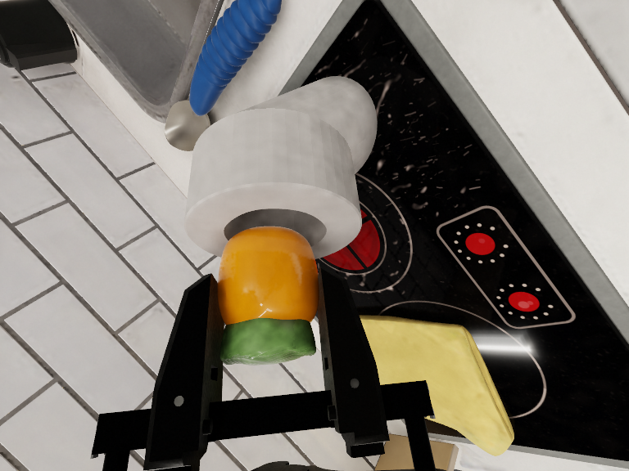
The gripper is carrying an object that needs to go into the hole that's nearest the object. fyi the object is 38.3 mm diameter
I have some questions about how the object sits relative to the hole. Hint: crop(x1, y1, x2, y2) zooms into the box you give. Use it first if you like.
crop(130, 150, 410, 430)
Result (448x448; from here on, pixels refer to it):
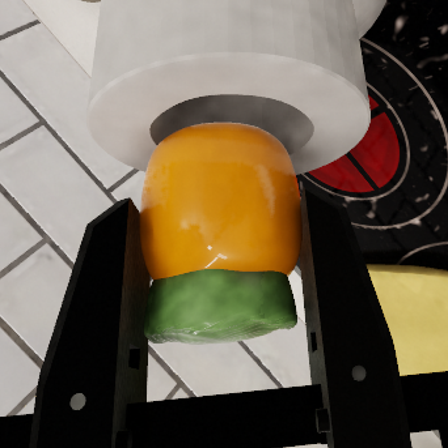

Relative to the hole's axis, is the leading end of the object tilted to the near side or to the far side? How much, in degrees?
Near side, 2 deg

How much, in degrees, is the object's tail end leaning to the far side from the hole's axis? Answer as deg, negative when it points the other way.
2

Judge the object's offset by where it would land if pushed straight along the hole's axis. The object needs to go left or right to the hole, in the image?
Right

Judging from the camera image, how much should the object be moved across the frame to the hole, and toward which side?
2.9 mm toward the right

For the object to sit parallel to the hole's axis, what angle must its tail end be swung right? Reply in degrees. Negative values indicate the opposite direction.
0

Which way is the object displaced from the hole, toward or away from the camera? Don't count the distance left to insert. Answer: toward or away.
away

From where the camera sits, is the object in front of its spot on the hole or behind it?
behind
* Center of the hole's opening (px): [233, 135]
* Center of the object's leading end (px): [222, 143]
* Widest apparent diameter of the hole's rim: 164 px
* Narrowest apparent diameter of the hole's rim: 72 px
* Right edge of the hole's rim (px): [313, 134]
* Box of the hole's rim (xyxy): [149, 94, 313, 166]
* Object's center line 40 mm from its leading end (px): [223, 305]
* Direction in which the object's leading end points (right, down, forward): [-0.06, -0.91, 0.41]
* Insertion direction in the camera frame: [-0.07, -0.90, 0.44]

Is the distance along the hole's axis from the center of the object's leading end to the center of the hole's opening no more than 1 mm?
Yes
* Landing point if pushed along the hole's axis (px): [222, 142]
